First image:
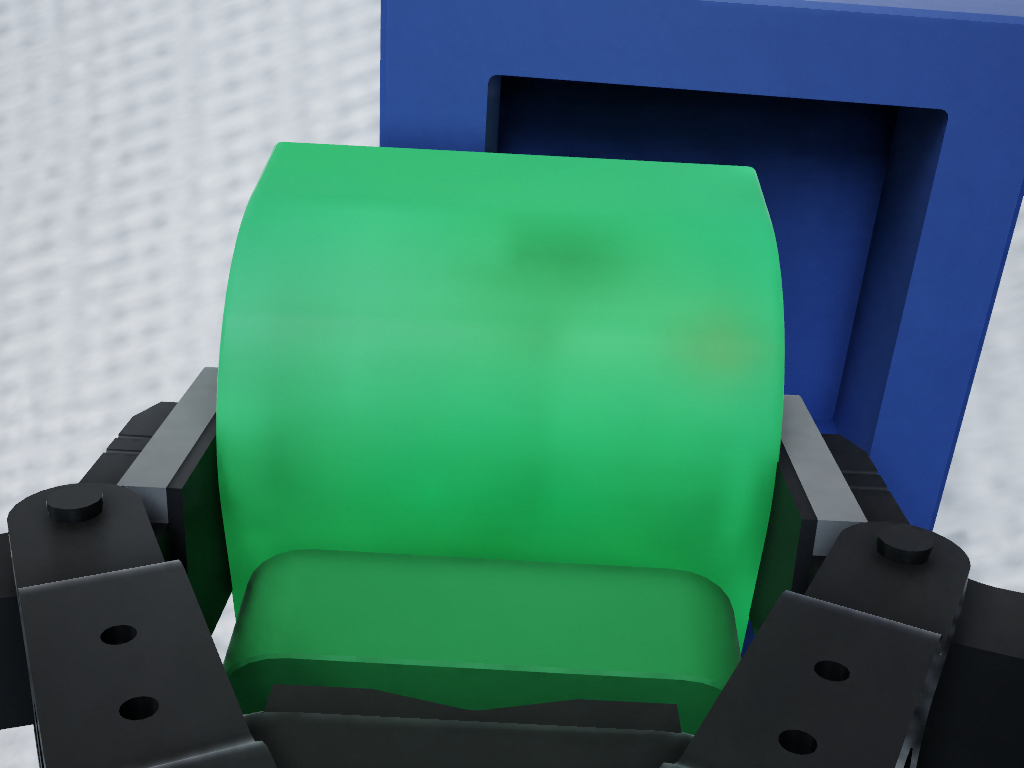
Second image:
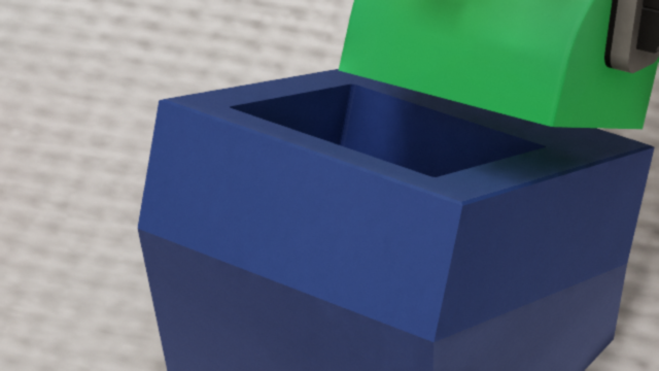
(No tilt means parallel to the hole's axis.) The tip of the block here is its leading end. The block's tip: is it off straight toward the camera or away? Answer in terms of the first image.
Toward, by 8°.
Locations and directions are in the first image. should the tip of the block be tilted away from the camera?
yes
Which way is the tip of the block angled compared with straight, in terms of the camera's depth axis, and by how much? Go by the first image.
Toward the camera, 8°
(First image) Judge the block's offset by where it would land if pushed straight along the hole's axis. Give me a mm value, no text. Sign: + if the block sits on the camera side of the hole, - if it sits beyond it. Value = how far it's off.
-2
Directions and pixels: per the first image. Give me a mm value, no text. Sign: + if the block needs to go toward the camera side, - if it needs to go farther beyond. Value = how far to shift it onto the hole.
2
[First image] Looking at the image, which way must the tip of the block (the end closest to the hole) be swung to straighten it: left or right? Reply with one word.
right
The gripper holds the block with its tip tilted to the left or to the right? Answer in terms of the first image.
The tip is tilted to the left.
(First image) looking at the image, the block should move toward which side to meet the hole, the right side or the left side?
the right side
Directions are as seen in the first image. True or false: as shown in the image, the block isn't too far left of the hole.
False
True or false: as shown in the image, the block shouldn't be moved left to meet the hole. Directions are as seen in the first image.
True
